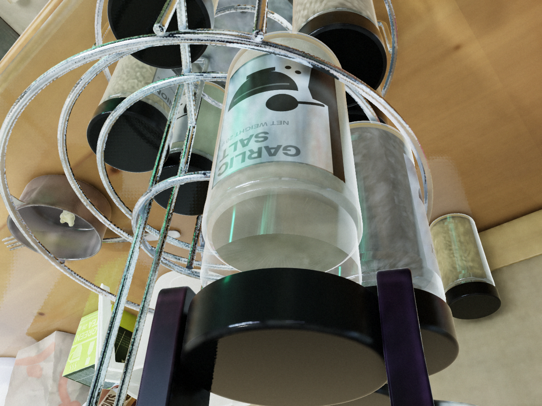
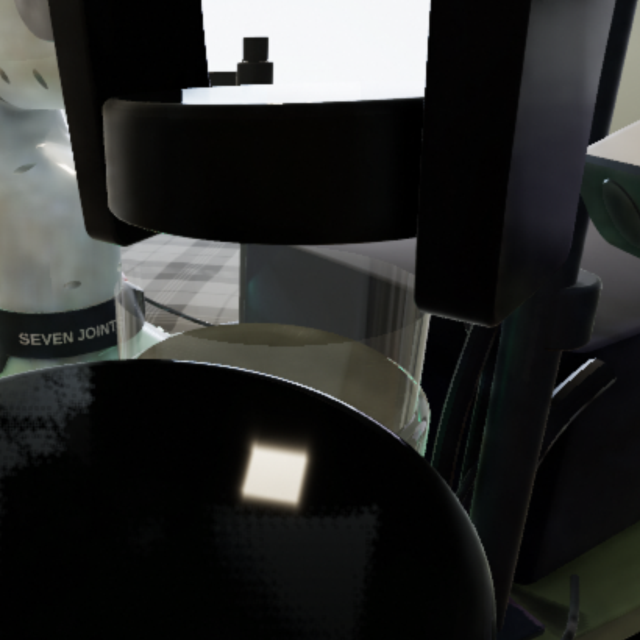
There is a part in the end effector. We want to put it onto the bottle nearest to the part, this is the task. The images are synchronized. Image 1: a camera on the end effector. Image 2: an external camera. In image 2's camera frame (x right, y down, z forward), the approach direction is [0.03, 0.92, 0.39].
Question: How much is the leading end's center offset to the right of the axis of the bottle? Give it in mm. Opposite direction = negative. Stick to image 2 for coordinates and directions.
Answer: +3

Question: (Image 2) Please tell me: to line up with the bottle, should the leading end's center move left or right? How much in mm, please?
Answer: left, 3 mm

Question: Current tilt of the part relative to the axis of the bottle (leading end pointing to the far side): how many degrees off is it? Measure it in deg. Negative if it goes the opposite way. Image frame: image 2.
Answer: 0

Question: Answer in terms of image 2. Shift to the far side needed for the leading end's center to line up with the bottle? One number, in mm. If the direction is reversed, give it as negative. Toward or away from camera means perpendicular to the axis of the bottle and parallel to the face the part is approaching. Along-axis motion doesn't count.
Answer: 0

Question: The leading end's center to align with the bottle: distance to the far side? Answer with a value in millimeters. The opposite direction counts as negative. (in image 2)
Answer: 0

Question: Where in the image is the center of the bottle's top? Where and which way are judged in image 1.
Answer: [281, 242]

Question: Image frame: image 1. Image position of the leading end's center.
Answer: [286, 321]

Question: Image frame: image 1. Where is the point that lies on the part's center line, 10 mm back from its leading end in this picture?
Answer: [285, 363]

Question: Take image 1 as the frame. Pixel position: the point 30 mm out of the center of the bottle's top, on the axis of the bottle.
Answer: [277, 349]

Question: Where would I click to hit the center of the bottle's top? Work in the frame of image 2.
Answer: [263, 371]

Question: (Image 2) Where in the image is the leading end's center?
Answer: [291, 198]

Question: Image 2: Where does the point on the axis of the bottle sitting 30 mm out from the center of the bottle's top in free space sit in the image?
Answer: [270, 147]

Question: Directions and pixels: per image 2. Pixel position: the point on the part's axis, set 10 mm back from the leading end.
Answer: [295, 112]

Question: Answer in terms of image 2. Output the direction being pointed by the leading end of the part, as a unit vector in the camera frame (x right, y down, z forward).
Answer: [0.04, 0.92, 0.40]

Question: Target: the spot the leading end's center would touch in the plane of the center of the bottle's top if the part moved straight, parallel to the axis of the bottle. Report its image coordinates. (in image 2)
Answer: [284, 373]

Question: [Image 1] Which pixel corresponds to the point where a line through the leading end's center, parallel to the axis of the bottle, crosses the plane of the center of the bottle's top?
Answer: [288, 238]

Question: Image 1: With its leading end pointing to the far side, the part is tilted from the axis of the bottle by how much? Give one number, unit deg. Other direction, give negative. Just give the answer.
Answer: 0
